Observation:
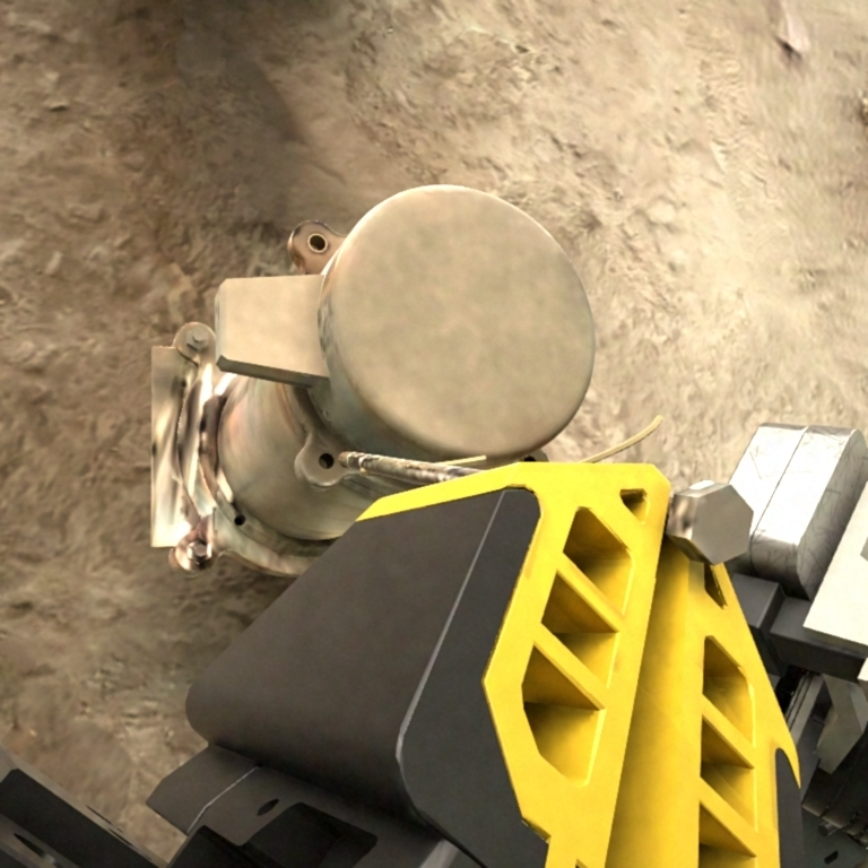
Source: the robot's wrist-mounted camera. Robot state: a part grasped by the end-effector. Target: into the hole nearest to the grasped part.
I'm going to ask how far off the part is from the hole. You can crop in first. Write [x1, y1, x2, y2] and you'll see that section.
[270, 400, 390, 520]
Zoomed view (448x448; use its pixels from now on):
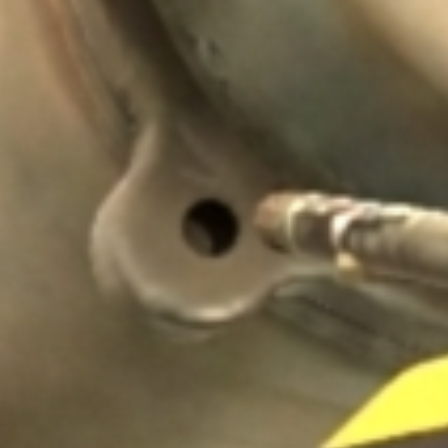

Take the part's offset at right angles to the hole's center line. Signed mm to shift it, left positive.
-0.9 mm

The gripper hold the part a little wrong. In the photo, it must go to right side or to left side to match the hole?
Right side

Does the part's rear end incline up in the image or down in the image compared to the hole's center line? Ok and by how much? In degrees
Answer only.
down, 13 degrees

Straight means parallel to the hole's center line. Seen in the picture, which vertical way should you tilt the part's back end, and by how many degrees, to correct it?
Up, 13°

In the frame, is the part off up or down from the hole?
down

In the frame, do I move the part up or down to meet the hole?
up

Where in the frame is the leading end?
(282, 222)

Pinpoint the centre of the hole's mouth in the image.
(210, 228)

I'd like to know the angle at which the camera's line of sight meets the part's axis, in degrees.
16 degrees

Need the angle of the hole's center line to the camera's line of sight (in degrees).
19 degrees

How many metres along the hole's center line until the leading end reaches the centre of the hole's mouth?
0.0270 m

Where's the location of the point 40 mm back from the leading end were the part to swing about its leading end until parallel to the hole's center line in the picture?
(431, 125)

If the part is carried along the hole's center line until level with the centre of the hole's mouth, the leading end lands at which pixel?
(200, 274)

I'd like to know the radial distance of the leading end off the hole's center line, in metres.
0.0047 m
